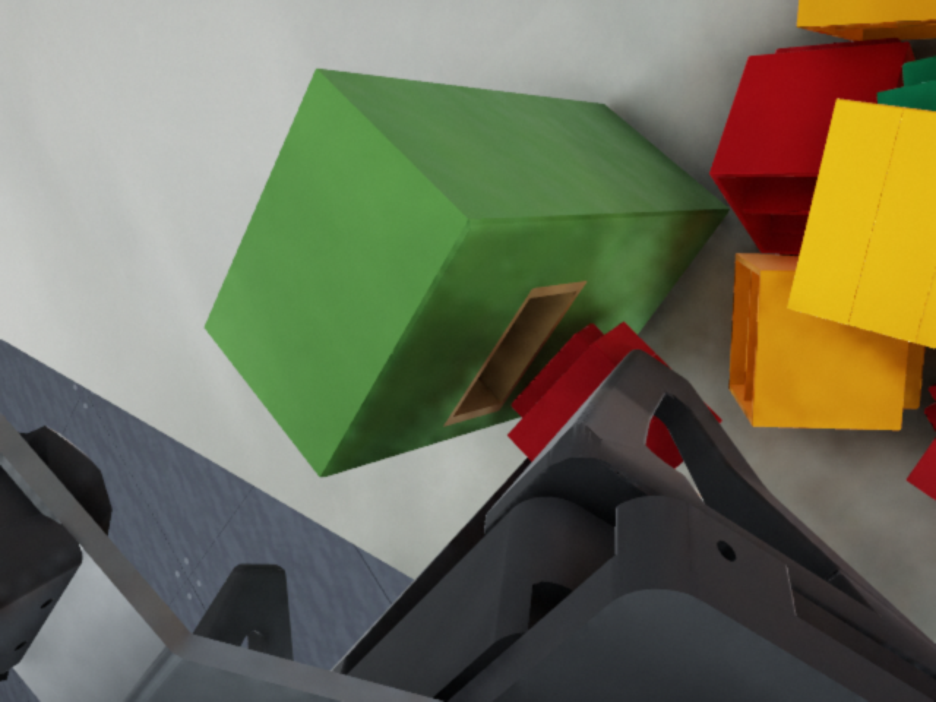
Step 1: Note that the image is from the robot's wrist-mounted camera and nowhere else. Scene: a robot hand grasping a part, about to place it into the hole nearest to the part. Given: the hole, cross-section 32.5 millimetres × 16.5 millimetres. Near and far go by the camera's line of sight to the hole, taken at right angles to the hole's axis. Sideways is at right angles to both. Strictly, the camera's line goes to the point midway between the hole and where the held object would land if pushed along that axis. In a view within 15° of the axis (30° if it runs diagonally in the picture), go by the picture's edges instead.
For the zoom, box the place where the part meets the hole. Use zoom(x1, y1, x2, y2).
zoom(380, 160, 710, 490)
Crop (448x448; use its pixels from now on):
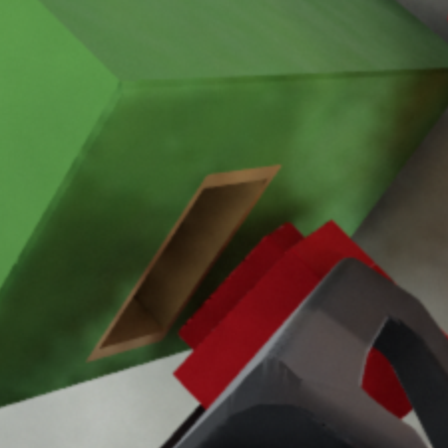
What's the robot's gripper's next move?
Swing the part's back end 14 degrees to the near side, pivoting on its leading end. Turn it 2 degrees clockwise, as seen from its back end. Move the part 4.0 mm left and 10.9 mm to the near side. Then push it straight in.
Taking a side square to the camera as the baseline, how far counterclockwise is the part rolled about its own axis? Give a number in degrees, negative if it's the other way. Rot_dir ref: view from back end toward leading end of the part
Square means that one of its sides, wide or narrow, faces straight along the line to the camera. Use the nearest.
33
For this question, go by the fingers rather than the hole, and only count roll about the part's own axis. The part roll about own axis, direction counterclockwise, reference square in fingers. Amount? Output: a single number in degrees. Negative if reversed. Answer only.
4
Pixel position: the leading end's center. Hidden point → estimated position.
(231, 277)
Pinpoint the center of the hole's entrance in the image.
(182, 264)
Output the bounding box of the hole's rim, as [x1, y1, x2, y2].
[98, 178, 268, 349]
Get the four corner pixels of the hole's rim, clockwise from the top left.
(203, 188), (268, 178), (164, 330), (98, 349)
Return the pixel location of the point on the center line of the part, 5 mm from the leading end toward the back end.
(253, 300)
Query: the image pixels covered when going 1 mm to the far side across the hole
2.5
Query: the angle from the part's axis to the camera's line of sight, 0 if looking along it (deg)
84 degrees
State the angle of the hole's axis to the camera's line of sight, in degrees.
68 degrees
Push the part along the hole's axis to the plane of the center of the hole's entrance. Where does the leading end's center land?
(219, 265)
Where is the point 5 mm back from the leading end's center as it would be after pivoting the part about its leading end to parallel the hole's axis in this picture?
(252, 299)
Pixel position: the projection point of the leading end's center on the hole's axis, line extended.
(195, 277)
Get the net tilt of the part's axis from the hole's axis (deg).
14 degrees
